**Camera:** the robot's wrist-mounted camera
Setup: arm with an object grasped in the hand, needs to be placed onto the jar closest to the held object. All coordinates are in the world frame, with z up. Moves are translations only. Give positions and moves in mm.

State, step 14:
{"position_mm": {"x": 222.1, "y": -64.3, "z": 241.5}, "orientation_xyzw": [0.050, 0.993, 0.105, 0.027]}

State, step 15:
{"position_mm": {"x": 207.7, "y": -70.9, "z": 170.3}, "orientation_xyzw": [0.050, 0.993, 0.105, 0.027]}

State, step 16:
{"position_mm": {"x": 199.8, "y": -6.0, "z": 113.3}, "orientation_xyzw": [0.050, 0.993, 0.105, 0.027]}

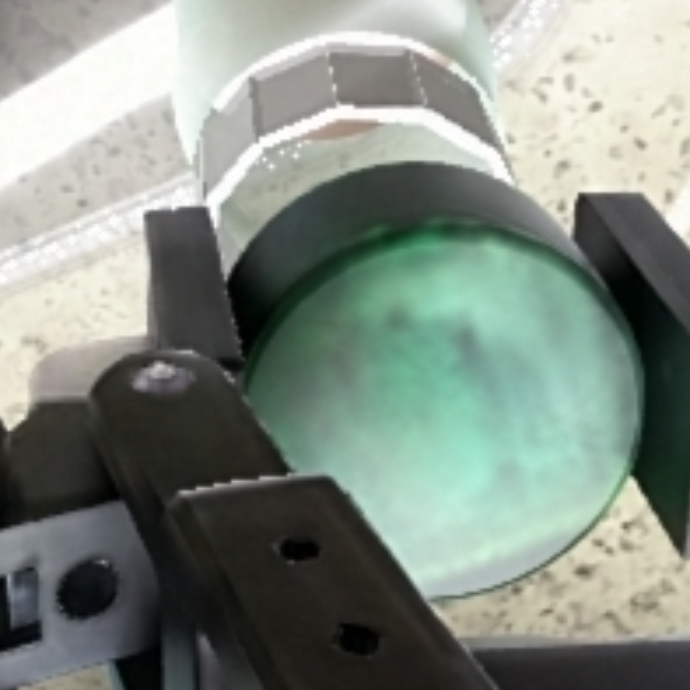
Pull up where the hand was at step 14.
{"x": 222.1, "y": -64.3, "z": 241.5}
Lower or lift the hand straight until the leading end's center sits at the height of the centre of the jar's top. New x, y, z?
{"x": 199.8, "y": -6.0, "z": 105.1}
